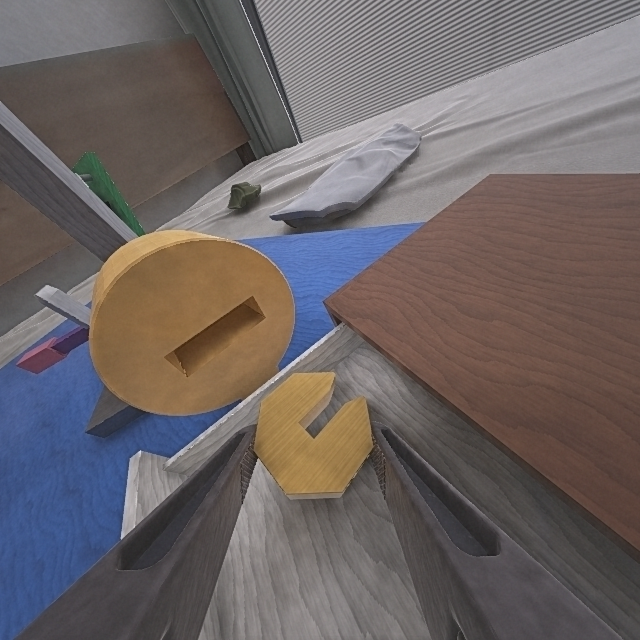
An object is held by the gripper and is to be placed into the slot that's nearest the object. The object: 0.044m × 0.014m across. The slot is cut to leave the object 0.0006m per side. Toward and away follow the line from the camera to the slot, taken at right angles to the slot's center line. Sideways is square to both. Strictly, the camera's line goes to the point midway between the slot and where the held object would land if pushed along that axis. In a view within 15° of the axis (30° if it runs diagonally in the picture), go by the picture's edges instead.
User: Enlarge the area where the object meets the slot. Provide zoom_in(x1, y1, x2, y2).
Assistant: zoom_in(110, 230, 400, 520)
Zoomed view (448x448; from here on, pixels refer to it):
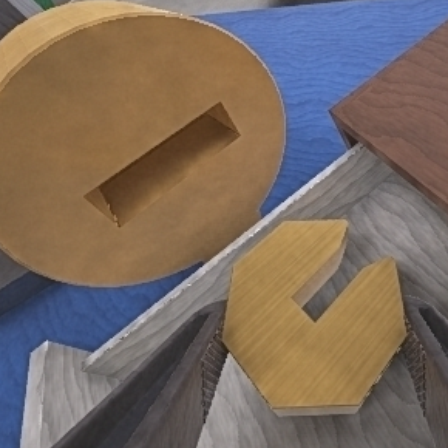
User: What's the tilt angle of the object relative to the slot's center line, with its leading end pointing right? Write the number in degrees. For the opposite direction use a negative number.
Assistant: 0
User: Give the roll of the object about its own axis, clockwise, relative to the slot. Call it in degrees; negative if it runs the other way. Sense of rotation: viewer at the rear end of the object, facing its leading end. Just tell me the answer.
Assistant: +8
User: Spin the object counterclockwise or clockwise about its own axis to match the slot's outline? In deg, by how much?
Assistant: counterclockwise, 8 degrees
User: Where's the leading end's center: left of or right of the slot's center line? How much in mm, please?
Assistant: right, 0.4 mm
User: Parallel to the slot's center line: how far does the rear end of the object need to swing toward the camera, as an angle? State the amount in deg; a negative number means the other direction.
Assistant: +14
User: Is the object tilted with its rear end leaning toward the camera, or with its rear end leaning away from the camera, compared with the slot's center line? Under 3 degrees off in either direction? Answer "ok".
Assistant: away
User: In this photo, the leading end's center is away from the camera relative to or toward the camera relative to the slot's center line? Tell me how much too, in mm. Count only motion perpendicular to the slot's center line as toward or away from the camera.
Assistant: away, 25.5 mm
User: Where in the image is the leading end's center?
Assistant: (262, 252)
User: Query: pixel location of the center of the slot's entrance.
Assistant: (172, 162)
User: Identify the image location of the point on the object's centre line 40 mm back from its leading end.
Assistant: (368, 360)
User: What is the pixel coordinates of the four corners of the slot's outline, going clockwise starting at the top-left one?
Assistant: (82, 196), (220, 101), (240, 135), (119, 228)
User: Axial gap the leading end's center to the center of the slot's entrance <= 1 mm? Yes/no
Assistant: no
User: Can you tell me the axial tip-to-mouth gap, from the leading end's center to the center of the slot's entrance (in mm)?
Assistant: 29.6 mm
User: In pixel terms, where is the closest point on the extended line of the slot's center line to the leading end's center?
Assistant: (216, 207)
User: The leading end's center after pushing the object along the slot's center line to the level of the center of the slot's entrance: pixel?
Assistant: (217, 206)
